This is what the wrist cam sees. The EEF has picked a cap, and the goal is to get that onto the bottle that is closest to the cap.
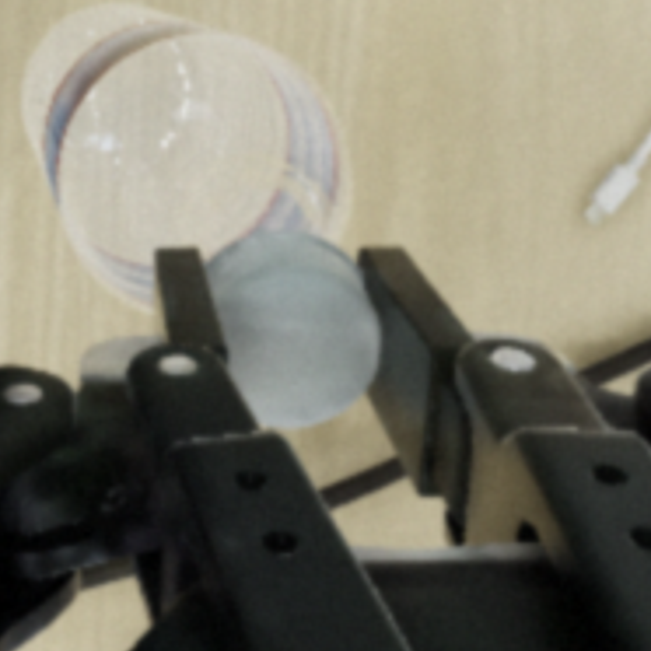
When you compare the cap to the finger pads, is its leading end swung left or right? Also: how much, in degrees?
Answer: Right, 1 degree
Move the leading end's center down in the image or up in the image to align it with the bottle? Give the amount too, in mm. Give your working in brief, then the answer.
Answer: Leading end at [278, 314], bottle at [268, 240]
Gap along the axis ≈ 17.3 mm
Pushed straight on, it lands at [248, 281]
Its miss has a component of 40.2 px down in the image
Scale that way ≈ 5.55 px/mm
Offset = 40.2 / 5.55 = 7.2 mm
=> Up, 7.2 mm
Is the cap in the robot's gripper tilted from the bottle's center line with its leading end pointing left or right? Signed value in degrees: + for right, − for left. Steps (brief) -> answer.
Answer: Leading end at [278, 314]
10 mm back along its center line: [289, 345]
If it were straight, that would be at [298, 337]
The difference has a component of 7.9 px left
At about 6.53 px/mm, that's 7.9 / 6.53 = 1.2 mm
Its tail end leans asin(1.2 / 10) = 7° that way, so its leading end points right
=> 7
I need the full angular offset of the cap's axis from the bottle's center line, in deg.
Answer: 10 degrees
